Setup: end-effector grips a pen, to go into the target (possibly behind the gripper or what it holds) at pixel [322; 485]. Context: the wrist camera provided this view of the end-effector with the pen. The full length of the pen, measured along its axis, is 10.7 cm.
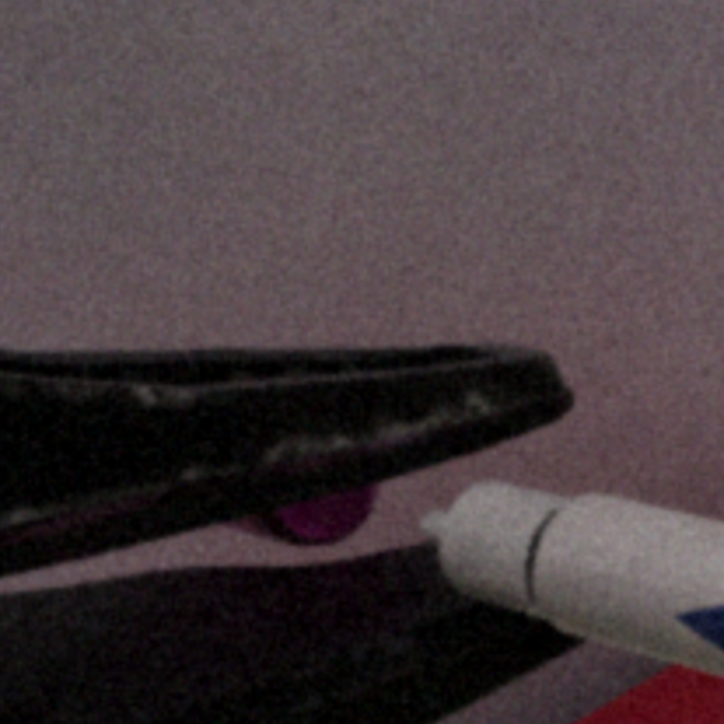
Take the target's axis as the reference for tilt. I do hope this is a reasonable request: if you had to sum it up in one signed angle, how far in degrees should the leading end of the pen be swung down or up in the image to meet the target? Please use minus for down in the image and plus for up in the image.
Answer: -1.9°
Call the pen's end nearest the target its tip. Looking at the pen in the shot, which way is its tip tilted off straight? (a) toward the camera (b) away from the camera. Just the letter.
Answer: a
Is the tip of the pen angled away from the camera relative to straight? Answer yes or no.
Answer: no
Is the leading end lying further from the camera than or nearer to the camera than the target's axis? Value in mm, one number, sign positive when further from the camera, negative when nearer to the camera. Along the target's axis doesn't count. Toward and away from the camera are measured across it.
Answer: -7.8
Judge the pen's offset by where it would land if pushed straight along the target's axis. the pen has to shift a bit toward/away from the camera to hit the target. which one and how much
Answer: away, 7.8 mm
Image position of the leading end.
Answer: [425, 524]
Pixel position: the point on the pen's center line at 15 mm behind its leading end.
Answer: [591, 567]
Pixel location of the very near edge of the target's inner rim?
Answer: [271, 474]
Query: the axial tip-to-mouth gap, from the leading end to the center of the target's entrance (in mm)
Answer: 29.7
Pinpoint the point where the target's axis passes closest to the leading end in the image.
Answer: [526, 526]
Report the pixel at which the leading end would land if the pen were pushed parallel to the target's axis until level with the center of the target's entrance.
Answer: [226, 481]
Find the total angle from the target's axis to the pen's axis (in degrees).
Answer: 13.1
